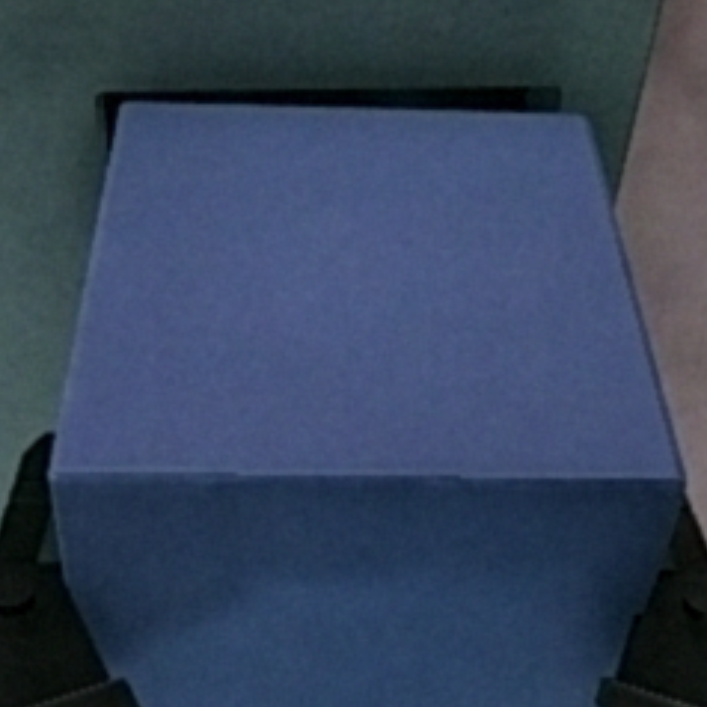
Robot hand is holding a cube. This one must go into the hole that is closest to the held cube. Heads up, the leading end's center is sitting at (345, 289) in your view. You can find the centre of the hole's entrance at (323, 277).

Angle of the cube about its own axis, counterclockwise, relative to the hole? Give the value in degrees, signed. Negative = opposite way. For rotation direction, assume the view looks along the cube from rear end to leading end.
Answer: 1
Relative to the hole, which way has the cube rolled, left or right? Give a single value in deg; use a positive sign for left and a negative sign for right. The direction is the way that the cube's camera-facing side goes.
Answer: 1
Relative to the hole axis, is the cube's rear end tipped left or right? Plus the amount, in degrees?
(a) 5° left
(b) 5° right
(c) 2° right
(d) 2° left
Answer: a
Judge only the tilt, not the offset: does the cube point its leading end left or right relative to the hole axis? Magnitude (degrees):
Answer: right, 5°
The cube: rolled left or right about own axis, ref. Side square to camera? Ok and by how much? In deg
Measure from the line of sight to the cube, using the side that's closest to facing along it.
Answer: right, 4°
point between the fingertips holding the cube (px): (348, 460)
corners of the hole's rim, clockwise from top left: (94, 91), (564, 86), (500, 420), (120, 437)
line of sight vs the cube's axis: 43°
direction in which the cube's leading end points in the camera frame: [-0.03, -0.64, 0.76]
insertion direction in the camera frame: [-0.11, -0.64, 0.76]
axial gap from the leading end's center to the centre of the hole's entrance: 4 mm
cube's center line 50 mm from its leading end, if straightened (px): (386, 547)
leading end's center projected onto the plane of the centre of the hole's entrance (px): (343, 275)
